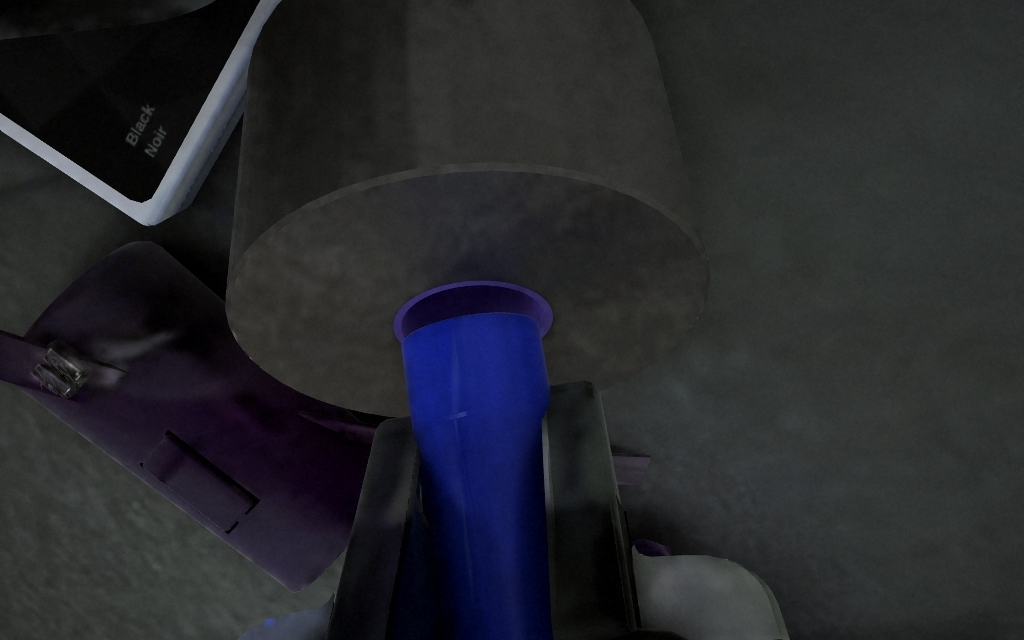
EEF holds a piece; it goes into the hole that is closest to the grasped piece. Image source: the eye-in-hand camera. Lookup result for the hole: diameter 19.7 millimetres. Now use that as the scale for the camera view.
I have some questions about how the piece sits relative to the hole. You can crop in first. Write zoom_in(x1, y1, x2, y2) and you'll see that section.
zoom_in(280, 10, 910, 640)
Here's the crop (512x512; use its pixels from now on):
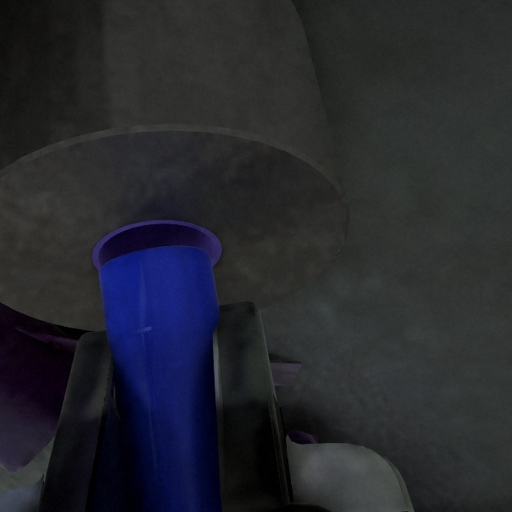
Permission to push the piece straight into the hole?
No. Swing the piece's back end 4 deg left and 13 deg towards the camera, pivoting on its leading end. Move the piece 8.8 mm away from the camera. Then push it straight in.
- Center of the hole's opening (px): [157, 255]
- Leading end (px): [154, 264]
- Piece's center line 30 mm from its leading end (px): [186, 469]
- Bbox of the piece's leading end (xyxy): [98, 244, 210, 281]
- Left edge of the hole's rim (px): [98, 260]
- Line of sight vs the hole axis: 60 deg
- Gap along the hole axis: 6.6 mm
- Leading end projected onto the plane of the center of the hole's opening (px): [152, 227]
